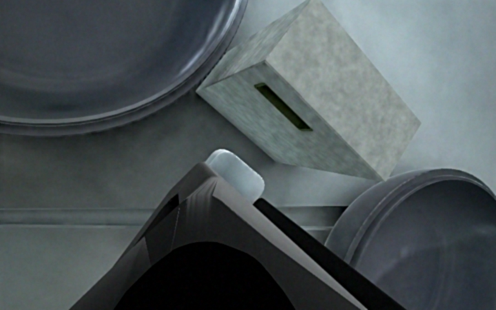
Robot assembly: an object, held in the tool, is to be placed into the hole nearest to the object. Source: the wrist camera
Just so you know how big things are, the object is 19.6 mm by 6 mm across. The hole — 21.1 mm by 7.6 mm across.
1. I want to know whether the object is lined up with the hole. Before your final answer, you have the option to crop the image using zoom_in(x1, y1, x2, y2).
zoom_in(220, 80, 390, 250)
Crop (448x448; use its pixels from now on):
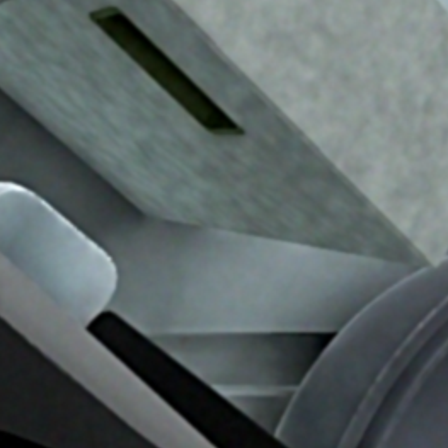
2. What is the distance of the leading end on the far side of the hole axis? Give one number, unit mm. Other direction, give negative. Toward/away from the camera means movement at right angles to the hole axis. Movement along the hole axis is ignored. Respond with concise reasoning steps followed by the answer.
Leading end at (64, 221), hole at (166, 74)
Gap along the axis ≈ 22.3 mm
Pushed straight in, it lands at (170, 75)
Its miss has a component of 1.2 px to the near side
Scale that way ≈ 3.0 px/mm
Offset = 1.2 / 3.0 = 0.4 mm
So: -0.4
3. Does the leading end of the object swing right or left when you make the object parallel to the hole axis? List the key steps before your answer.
Leading end at (64, 221)
10 mm back along its center line: (12, 289)
If it were straight, that would be at (14, 290)
The difference has a component of 2.7 px left
At about 8.64 px/mm, that's 2.7 / 8.64 = 0.3 mm
Its tail end leans asin(0.3 / 10) = 2° that way, so its leading end points right
So: left
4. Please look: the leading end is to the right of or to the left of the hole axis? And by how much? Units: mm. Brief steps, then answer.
Leading end at (64, 221), hole at (166, 74)
Gap along the axis ≈ 22.3 mm
Pushed straight in, it lands at (170, 75)
Its miss has a component of 3.1 px right
Scale that way ≈ 8.15 px/mm
Offset = 3.1 / 8.15 = 0.4 mm
So: 0.4 mm right
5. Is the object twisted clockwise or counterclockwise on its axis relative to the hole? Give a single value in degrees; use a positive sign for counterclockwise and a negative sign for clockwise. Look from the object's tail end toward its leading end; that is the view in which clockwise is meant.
-1
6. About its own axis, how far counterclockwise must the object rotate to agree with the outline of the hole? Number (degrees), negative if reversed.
1
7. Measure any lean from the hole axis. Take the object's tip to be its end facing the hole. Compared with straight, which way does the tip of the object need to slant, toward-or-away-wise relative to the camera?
Away from the camera
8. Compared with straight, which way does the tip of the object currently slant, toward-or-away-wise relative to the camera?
Toward the camera
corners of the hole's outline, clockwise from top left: (93, 20), (120, 12), (240, 128), (206, 129)
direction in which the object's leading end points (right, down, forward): [0.61, -0.79, 0.12]
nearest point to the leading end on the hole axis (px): (61, 219)
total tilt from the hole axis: 4 deg
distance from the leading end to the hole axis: 0.5 mm
